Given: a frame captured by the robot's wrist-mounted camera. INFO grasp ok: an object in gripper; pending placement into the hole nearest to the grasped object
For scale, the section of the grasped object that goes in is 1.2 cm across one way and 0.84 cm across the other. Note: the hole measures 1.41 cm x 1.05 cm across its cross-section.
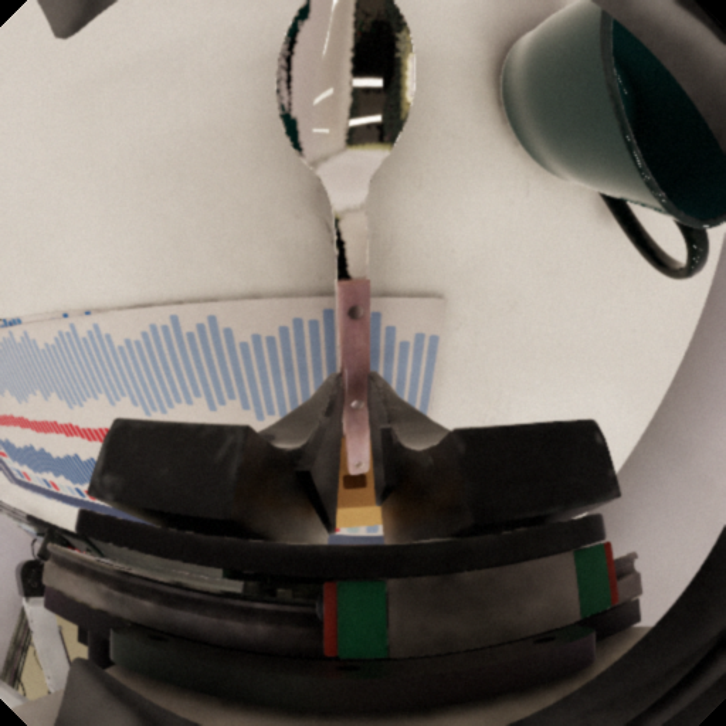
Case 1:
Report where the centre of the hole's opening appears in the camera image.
[354, 481]
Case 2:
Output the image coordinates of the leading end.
[358, 470]
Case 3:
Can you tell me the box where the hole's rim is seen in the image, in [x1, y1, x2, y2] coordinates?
[342, 473, 367, 489]
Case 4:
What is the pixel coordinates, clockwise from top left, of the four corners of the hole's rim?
[342, 475], [365, 473], [367, 487], [343, 489]
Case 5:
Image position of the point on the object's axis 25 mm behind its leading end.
[357, 443]
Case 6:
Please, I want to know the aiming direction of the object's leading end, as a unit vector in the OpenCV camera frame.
[0.01, 0.79, 0.61]
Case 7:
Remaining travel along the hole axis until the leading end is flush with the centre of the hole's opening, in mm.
10.4 mm
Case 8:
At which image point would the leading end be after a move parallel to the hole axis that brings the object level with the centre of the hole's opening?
[358, 481]
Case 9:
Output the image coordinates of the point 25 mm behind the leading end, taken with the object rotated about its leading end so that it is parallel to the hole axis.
[357, 440]
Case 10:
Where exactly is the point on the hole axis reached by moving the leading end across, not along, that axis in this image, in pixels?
[354, 470]
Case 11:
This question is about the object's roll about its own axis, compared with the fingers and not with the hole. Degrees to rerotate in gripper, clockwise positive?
+13.5°
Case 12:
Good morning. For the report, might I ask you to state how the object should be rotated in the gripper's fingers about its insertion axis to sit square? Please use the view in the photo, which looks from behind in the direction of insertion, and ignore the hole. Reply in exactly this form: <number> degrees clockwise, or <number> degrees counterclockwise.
13.5 degrees clockwise
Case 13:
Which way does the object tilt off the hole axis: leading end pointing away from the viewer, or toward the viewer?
away
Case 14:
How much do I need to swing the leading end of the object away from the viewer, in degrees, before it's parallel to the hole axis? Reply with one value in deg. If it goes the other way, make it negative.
-3.9
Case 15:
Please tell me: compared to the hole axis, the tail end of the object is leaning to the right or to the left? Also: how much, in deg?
0.8° left
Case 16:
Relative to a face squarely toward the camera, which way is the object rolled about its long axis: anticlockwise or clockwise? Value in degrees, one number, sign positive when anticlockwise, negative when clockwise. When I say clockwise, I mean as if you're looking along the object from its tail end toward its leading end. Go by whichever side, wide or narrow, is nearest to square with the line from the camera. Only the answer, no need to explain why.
12.1
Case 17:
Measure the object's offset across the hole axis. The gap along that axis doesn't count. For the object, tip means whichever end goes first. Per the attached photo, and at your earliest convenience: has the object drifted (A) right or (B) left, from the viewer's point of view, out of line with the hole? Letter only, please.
A
